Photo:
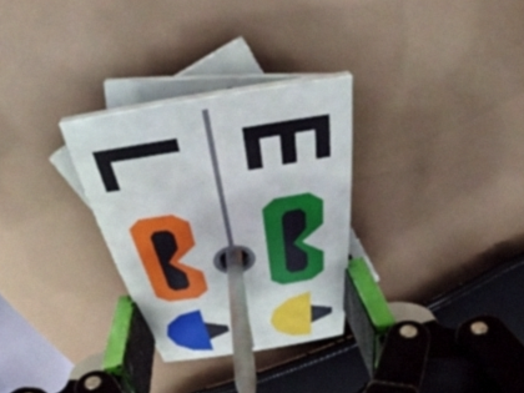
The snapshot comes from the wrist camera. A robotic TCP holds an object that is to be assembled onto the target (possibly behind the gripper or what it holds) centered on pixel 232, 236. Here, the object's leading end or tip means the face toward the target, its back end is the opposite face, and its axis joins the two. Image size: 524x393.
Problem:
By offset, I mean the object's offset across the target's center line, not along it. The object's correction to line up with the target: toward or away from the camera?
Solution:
Away

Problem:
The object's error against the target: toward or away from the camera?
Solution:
Toward

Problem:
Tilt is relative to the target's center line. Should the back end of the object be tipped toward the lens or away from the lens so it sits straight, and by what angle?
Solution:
Toward the lens, 7°

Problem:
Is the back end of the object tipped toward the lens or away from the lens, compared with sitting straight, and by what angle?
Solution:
Away from the lens, 7°

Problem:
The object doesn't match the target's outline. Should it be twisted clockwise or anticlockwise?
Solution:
clockwise

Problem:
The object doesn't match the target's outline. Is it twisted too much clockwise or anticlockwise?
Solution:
anticlockwise
